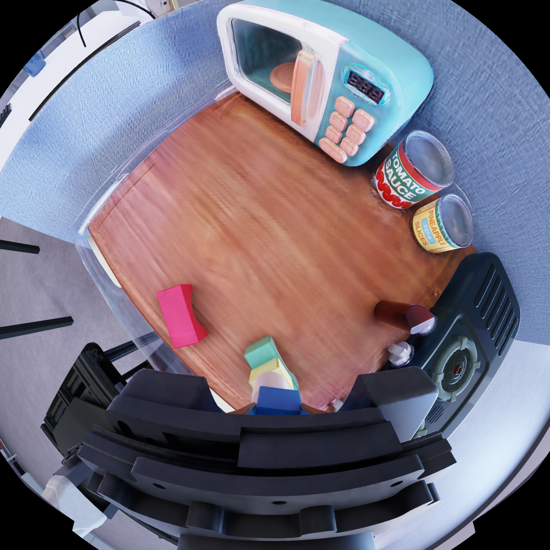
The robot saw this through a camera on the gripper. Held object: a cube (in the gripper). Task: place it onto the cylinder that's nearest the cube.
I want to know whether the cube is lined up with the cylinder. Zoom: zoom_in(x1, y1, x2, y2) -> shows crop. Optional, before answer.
zoom_in(240, 350, 340, 450)
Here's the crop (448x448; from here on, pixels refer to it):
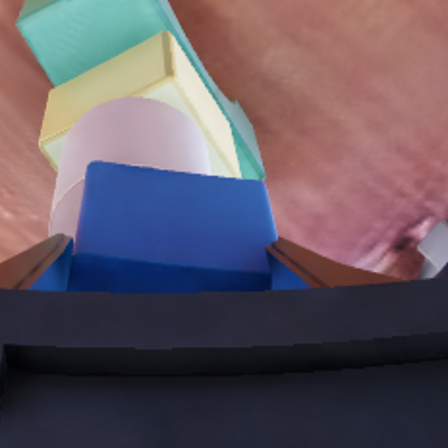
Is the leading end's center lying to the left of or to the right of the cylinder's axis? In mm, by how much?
Right, 5 mm
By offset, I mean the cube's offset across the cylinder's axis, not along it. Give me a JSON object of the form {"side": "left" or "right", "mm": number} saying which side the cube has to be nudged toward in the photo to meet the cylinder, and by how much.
{"side": "left", "mm": 5}
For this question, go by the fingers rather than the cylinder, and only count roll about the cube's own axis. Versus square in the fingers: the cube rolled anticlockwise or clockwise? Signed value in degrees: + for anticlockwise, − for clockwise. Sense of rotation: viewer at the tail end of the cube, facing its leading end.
-9
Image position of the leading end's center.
[164, 243]
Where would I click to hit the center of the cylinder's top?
[133, 237]
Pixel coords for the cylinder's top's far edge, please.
[135, 304]
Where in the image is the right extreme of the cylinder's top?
[220, 235]
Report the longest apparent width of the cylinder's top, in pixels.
171 px
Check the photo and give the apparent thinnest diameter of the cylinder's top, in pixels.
139 px
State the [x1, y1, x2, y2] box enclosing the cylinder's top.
[48, 164, 219, 304]
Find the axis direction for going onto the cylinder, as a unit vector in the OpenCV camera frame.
[-0.02, 0.03, 1.00]
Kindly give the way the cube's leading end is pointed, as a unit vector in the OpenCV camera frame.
[-0.01, 0.02, 1.00]
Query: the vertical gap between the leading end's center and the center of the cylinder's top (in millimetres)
3 mm
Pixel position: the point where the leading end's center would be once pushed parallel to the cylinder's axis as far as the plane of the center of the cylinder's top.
[163, 234]
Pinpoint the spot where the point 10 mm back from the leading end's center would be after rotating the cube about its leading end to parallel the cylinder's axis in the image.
[165, 275]
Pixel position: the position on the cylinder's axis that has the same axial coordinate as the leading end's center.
[133, 246]
